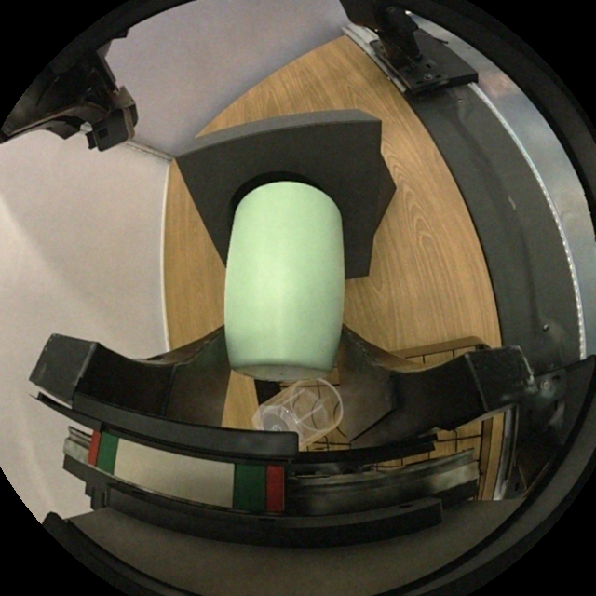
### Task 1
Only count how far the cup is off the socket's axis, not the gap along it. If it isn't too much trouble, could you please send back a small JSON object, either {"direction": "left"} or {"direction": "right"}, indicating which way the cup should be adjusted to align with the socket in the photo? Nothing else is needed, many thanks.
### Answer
{"direction": "left"}
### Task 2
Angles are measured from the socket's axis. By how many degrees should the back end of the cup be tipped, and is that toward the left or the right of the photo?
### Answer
7°, toward the right.
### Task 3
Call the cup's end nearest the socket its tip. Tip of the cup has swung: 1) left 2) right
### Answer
2
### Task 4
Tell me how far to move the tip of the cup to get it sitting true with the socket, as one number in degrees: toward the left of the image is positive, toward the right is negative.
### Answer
7°
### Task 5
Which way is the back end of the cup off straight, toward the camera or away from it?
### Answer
Away from the camera, by 8°.
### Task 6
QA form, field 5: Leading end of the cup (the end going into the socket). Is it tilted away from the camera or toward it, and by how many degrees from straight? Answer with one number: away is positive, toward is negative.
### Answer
-8°
